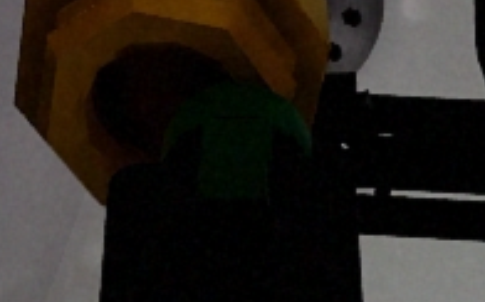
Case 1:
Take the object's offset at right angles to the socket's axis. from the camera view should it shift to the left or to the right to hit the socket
to the left
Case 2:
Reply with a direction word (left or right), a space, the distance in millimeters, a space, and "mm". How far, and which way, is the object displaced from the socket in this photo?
right 9 mm
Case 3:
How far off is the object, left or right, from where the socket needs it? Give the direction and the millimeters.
9 mm right
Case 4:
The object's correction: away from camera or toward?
Toward the camera.
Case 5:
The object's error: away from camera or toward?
Away from the camera.
